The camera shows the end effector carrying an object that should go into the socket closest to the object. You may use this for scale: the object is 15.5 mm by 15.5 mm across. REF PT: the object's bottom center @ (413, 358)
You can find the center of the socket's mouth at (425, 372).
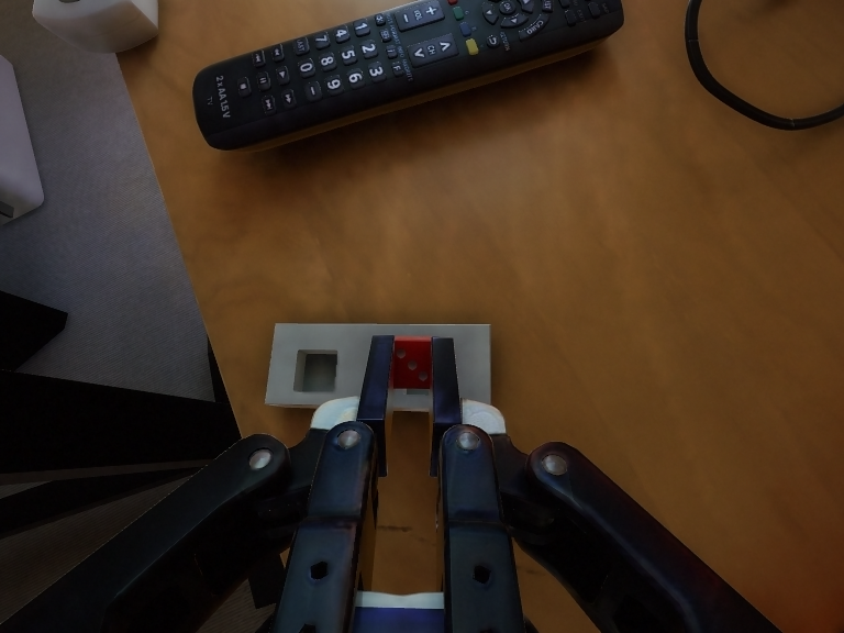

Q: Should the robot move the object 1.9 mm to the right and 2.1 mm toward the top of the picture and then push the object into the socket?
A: Not yet. That move goes the wrong way. Tilt the object's tail end 6 deg to the left and 17 deg toward the top of the picture, pivoting on its bottom. Move the object 1.9 mm to the right and 2.1 mm toward the bottom of the picture. Then push it straight in.

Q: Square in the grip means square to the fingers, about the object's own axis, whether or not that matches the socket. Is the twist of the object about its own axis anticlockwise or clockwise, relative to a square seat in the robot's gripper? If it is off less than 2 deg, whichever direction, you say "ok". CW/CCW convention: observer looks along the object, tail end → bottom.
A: ok
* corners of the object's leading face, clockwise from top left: (391, 336), (435, 336), (435, 381), (390, 380)
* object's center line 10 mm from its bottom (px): (412, 362)
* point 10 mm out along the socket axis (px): (422, 368)

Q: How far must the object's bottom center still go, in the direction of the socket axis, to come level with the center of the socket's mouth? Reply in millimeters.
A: Hard to tell when looking along the axis: probably 14 to 32 mm. A side view would settle it.
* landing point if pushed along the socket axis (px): (420, 367)
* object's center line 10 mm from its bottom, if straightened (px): (409, 353)
